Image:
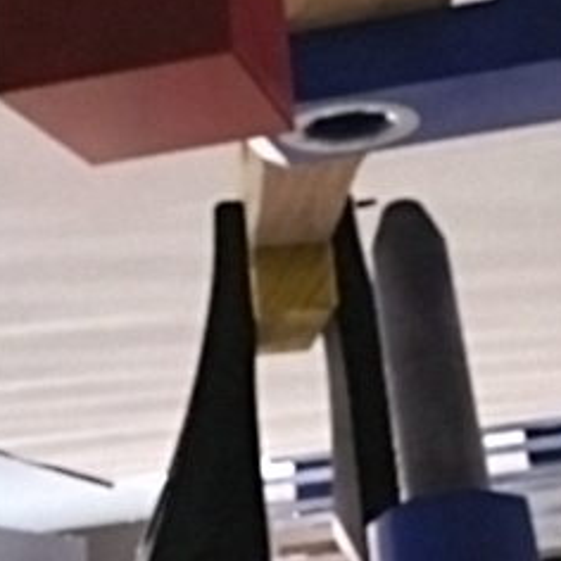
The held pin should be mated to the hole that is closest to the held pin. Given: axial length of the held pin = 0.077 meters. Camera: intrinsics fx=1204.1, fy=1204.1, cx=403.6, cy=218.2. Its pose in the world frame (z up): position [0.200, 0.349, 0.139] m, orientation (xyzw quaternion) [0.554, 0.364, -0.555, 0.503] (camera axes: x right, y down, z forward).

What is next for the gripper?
Tilt the held pin's rear end 21 degrees away from the viewer, pivoting on its leading end. Move the held pin 4.5 mm to the left and 0.8 mm away from the viewer. Then slide it straight in.
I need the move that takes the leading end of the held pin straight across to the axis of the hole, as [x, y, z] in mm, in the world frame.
[0.1, -0.2, 4.5]
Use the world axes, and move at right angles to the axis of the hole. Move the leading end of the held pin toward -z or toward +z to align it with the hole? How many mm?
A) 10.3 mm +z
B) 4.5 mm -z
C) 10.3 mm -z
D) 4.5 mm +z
D
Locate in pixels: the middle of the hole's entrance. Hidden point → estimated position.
(348, 127)
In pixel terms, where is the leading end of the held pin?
(402, 208)
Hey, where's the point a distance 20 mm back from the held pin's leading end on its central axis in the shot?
(429, 378)
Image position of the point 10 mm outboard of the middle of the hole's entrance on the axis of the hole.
(360, 217)
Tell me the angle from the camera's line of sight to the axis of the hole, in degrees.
71 degrees
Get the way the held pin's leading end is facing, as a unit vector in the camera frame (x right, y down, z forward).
[-0.13, -0.81, 0.58]
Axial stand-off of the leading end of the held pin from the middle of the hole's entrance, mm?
9.9 mm
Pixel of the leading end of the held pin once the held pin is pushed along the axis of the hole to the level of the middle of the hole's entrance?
(389, 119)
